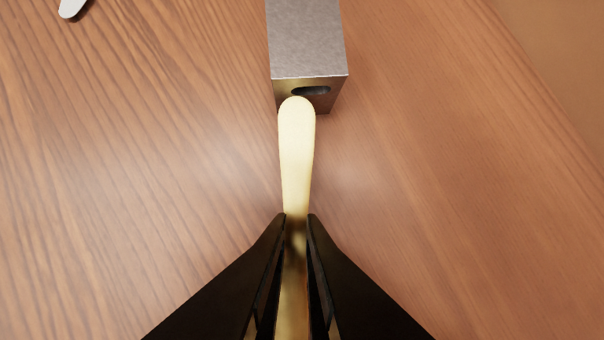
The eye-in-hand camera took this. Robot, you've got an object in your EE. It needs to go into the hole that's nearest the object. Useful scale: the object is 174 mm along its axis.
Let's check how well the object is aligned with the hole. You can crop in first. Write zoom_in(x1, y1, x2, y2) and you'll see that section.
zoom_in(200, 70, 380, 250)
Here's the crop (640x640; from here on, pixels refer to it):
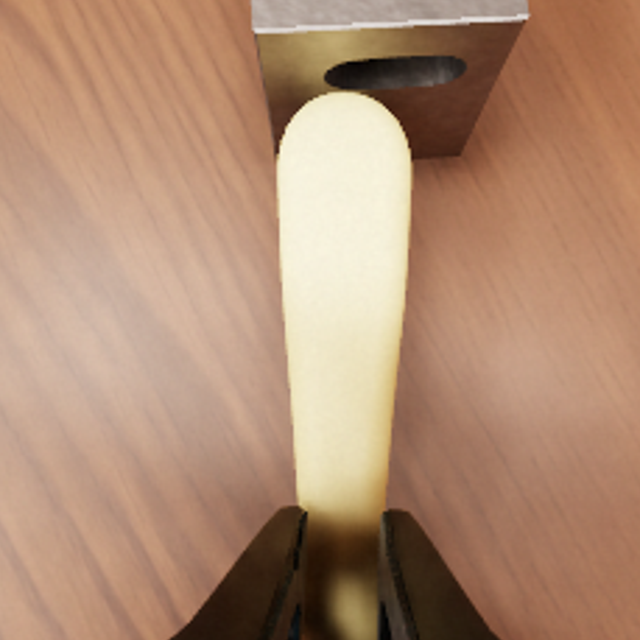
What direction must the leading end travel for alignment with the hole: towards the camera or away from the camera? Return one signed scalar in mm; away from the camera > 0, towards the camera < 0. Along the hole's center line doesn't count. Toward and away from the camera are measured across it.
-4.7
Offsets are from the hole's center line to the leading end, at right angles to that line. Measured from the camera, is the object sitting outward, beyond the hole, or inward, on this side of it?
Outward
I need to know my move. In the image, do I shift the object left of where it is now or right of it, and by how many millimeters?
Right of it, 8.8 mm
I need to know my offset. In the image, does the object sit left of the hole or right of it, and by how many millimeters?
Left of it, 8.8 mm
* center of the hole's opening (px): (395, 73)
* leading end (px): (345, 95)
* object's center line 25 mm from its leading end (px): (344, 238)
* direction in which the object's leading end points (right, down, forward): [0.00, -0.99, 0.12]
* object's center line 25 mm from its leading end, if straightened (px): (359, 237)
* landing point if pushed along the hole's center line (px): (344, 94)
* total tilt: 5°
